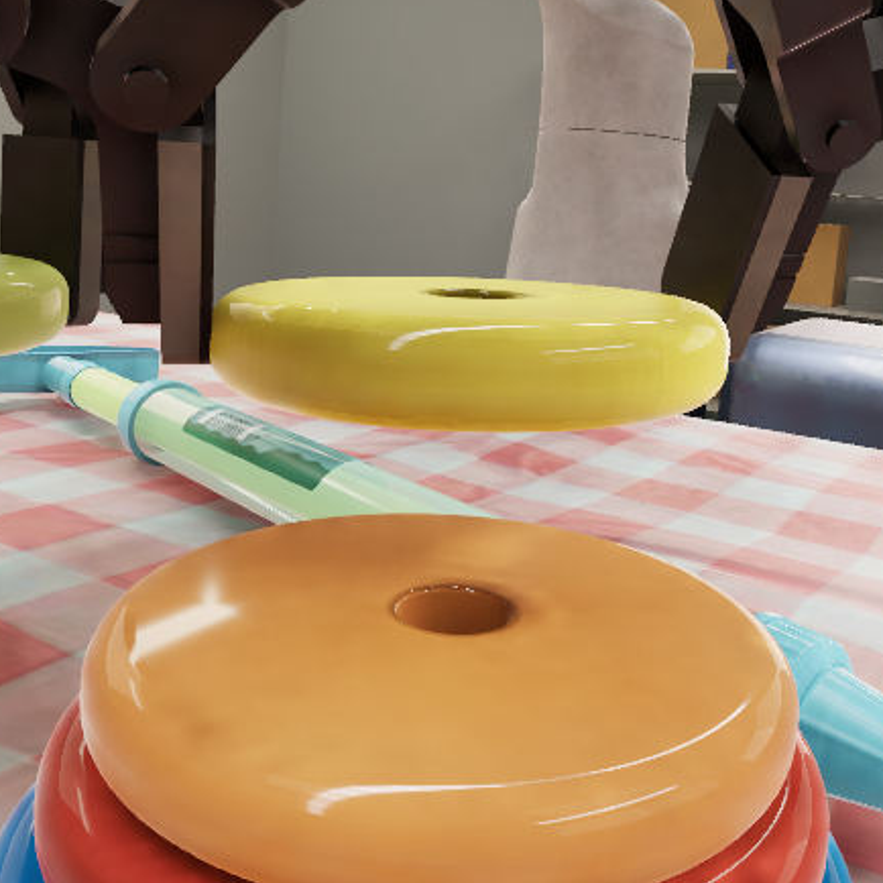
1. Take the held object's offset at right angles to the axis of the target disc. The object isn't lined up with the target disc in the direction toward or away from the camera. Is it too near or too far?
Too far

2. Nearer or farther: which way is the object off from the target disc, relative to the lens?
Farther

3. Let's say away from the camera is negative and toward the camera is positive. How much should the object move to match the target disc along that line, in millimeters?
+27.3 mm

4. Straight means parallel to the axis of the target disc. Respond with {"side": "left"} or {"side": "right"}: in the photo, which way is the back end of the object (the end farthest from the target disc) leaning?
{"side": "left"}

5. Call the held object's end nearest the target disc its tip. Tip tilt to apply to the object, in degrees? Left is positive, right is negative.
+3°
